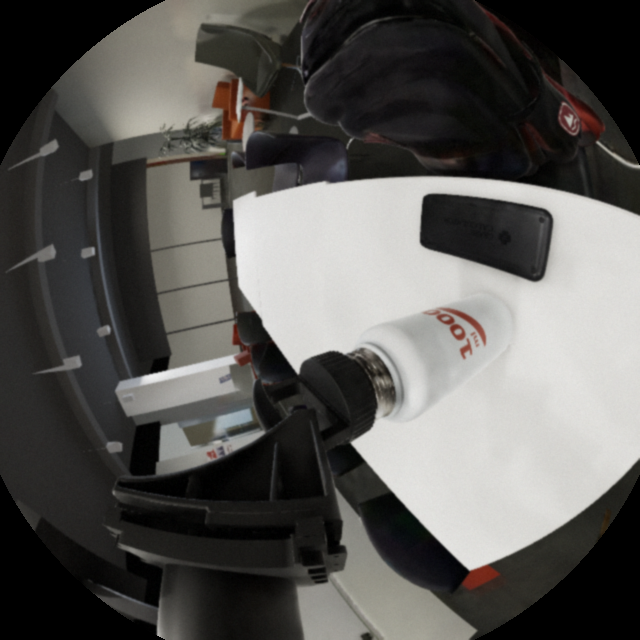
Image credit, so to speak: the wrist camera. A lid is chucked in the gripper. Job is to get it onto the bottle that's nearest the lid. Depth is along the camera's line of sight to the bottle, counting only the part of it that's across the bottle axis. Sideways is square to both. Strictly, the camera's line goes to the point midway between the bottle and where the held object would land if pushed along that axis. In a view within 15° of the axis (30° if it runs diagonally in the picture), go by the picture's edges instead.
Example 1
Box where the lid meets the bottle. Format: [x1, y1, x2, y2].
[230, 300, 420, 490]
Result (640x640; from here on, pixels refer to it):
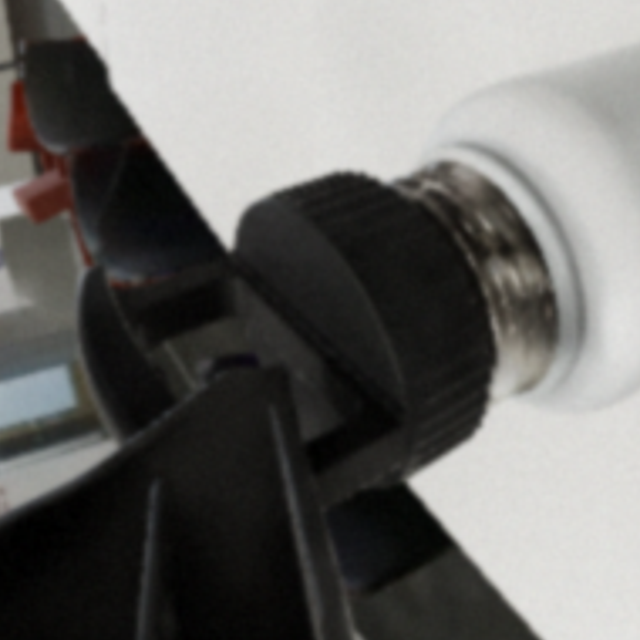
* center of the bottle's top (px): (419, 302)
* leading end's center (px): (388, 312)
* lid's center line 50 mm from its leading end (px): (188, 402)
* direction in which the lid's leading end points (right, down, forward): [0.84, -0.24, 0.49]
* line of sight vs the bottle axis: 62 degrees
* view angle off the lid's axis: 62 degrees
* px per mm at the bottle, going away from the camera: 2.0
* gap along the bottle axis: 0.0107 m
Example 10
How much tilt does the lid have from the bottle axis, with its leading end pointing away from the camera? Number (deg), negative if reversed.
3
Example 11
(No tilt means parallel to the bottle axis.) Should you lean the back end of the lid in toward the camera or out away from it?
away
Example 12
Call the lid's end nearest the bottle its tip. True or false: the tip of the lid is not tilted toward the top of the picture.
False
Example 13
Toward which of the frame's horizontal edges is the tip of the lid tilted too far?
Toward the top edge
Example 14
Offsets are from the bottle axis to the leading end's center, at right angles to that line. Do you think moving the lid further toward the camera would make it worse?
Yes
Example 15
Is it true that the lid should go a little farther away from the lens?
Yes
